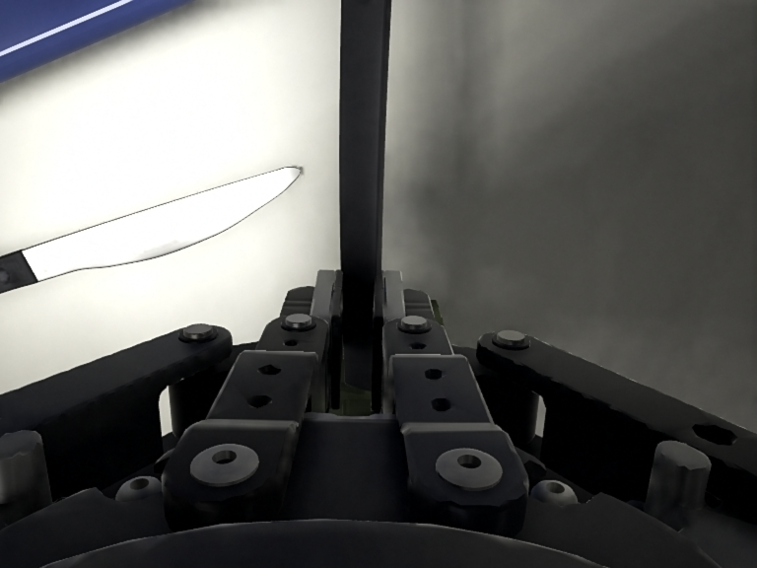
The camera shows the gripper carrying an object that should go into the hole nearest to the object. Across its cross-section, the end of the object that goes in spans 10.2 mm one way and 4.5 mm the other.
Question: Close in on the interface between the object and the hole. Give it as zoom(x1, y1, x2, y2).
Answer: zoom(290, 290, 460, 460)
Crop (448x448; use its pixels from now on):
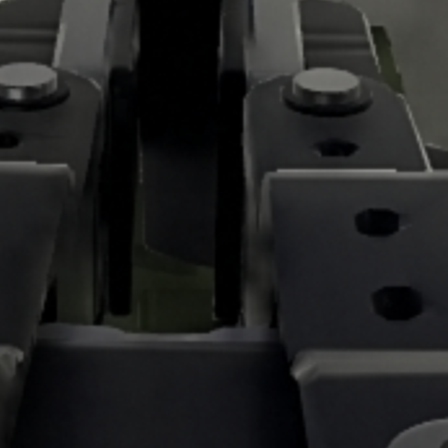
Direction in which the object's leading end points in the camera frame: [-0.03, 0.93, 0.36]
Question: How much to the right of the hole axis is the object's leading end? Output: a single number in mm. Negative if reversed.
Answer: -2.3
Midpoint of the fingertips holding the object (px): x=181, y=41
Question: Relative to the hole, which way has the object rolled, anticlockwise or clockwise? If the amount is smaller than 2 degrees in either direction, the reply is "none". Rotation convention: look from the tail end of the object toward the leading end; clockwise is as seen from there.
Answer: Clockwise
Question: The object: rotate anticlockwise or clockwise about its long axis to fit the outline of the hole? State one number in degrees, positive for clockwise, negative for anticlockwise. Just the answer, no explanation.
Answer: -27
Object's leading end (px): x=189, y=260
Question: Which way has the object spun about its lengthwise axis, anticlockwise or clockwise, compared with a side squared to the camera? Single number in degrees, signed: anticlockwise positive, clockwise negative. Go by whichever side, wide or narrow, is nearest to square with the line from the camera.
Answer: -26
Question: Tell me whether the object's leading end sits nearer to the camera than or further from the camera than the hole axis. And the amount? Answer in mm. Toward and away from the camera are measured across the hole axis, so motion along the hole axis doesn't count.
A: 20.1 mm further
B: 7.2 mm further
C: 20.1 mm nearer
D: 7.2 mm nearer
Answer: B
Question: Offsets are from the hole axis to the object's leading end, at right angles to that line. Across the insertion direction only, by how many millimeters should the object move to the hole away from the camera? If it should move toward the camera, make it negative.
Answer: -7.2 mm
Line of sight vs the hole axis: 58 degrees
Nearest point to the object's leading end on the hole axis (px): x=209, y=297
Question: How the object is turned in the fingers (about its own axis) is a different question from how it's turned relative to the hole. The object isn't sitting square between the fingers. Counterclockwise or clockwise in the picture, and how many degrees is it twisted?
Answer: Clockwise, 26°
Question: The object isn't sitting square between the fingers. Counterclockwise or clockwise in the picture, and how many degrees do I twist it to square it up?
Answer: Counterclockwise, 26°
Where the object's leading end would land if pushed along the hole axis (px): x=188, y=274
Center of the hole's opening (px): x=209, y=311
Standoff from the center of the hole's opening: 1.6 mm
